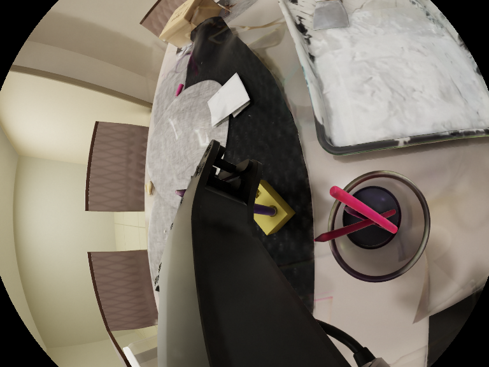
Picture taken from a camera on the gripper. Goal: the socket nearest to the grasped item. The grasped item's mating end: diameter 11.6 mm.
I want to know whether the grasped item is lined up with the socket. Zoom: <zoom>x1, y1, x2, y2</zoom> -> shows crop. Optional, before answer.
<zoom>220, 160, 320, 260</zoom>
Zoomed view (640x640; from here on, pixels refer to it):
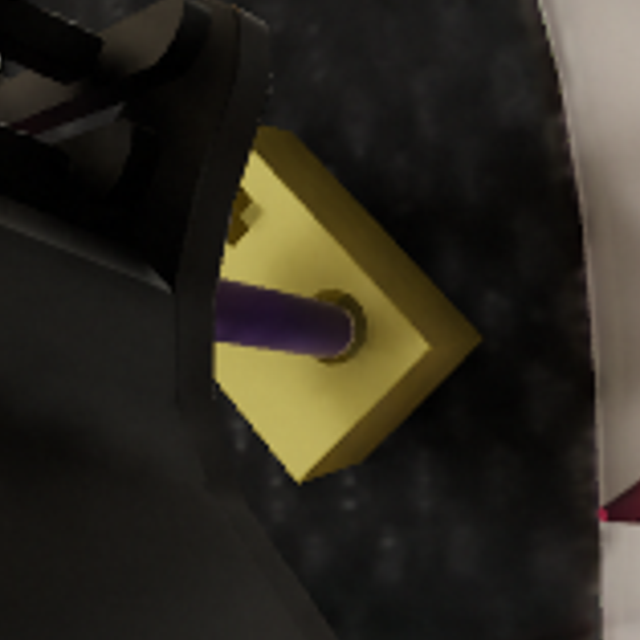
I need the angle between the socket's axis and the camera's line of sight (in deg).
27.0
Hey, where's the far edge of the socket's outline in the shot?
(298, 330)
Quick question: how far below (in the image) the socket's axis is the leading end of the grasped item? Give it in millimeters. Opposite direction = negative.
1.0
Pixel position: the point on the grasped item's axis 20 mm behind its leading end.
(285, 322)
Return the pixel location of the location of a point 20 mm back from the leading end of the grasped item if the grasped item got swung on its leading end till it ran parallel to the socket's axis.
(288, 336)
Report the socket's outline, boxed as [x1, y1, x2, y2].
[298, 288, 366, 365]
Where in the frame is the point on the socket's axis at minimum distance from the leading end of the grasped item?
(323, 327)
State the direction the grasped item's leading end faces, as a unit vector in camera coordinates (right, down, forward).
[0.62, 0.21, 0.76]
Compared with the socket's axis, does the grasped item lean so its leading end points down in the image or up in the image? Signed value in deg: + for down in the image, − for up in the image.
7.6
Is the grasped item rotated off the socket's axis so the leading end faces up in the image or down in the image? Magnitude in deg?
7.6 deg down
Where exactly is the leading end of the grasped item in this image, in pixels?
(335, 331)
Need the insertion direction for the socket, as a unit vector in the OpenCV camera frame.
[0.58, 0.09, 0.81]
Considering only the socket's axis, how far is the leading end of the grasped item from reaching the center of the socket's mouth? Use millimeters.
3.9 mm
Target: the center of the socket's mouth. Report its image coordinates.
(332, 327)
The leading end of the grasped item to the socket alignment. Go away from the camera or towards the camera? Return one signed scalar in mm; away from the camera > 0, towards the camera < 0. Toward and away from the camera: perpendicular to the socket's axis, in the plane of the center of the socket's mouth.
2.7
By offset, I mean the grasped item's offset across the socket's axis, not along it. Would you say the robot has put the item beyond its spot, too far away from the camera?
No
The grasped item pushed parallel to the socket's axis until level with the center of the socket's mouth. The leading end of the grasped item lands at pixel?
(344, 330)
